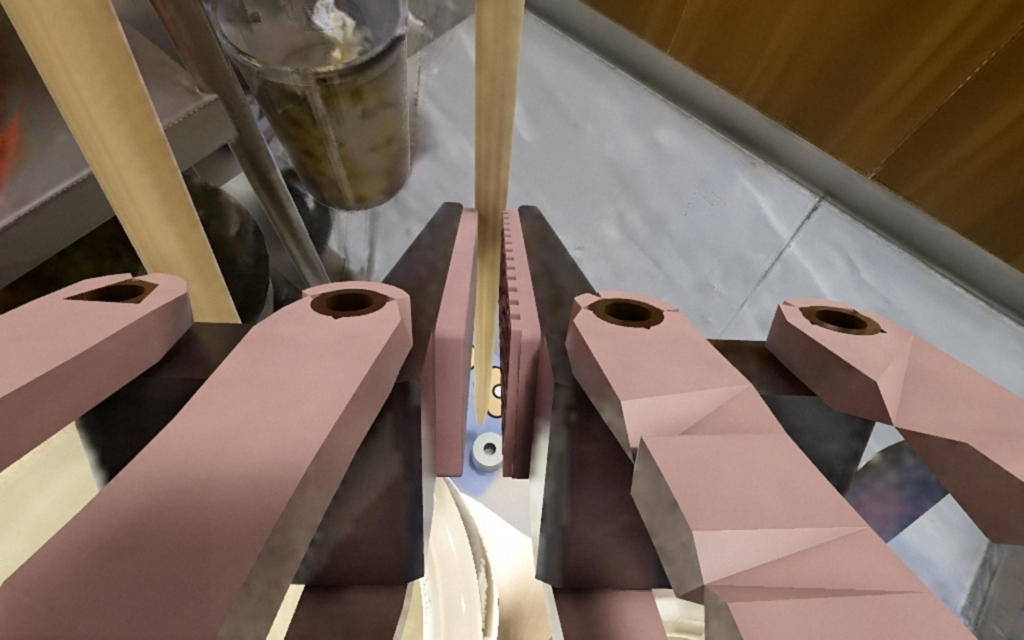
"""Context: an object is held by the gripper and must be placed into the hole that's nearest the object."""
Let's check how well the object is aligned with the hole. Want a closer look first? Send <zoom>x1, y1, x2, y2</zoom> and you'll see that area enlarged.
<zoom>420, 380, 520, 480</zoom>
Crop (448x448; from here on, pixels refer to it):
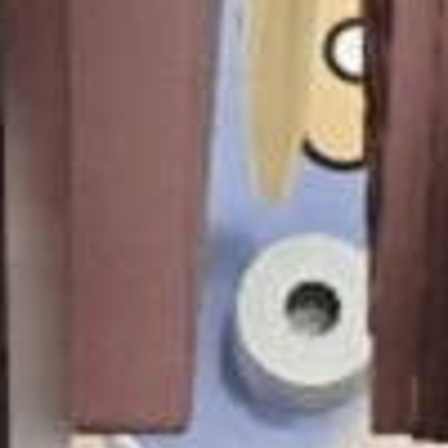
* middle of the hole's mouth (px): (312, 308)
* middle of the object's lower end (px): (271, 188)
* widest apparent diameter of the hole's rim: 58 px
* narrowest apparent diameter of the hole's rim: 56 px
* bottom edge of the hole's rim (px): (311, 337)
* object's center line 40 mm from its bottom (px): (278, 41)
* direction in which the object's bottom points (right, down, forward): [-0.07, 0.47, 0.88]
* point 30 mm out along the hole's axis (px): (322, 233)

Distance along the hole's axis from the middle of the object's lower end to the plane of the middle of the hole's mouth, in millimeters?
Hard to tell from nearly end-on: probably 0 to 14 mm. A look from the side would settle it.
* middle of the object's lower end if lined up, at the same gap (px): (314, 294)
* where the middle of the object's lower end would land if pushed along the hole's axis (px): (270, 205)

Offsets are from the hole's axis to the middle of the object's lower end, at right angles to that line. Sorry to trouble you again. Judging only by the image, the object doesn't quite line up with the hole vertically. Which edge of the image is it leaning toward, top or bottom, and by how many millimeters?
Top, 10.1 mm

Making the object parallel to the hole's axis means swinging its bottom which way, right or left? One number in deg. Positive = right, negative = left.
0

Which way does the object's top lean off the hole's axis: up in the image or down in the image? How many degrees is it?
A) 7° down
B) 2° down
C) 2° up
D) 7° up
C

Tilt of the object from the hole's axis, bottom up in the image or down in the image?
down
